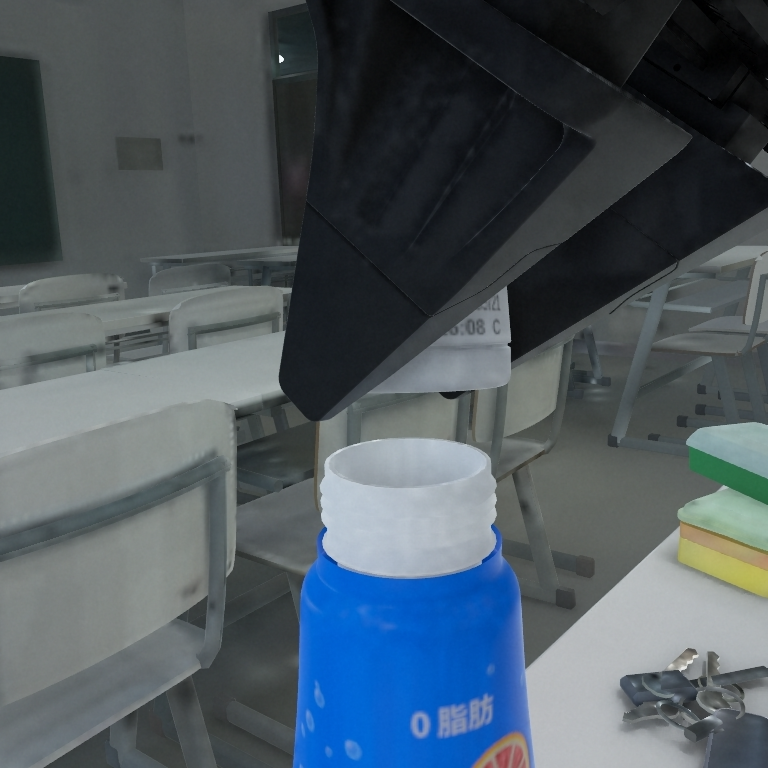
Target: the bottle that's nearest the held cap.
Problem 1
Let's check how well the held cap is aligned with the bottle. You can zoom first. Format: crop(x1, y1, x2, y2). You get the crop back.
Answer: crop(270, 260, 570, 560)
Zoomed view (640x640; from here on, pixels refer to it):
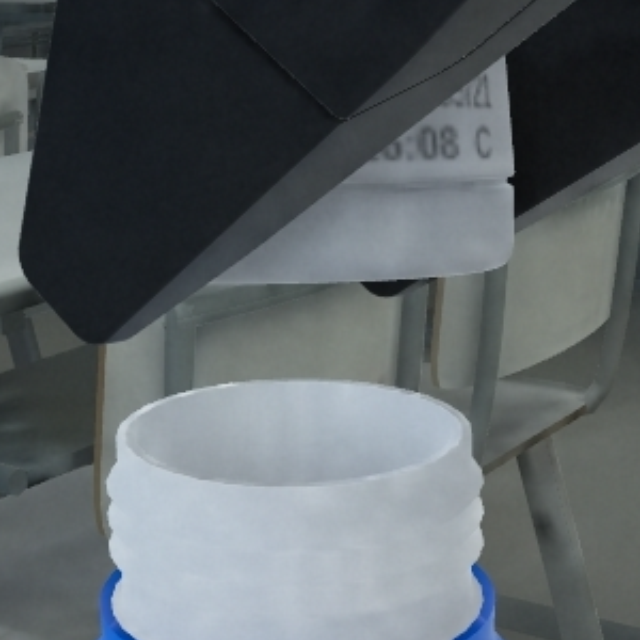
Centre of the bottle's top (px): [293, 428]
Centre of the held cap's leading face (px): [280, 268]
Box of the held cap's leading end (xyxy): [50, 255, 511, 285]
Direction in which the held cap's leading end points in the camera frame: [0.02, 1.00, 0.06]
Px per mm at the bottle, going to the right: 10.9
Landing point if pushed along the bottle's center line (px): [283, 437]
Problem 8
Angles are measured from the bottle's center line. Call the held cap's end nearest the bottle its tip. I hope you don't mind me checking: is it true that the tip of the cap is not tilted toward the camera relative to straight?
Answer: No
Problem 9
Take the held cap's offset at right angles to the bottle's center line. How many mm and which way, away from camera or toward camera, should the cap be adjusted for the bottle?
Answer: 2.5 mm away from the camera.
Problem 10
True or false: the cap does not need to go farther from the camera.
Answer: False
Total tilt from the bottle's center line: 9 degrees
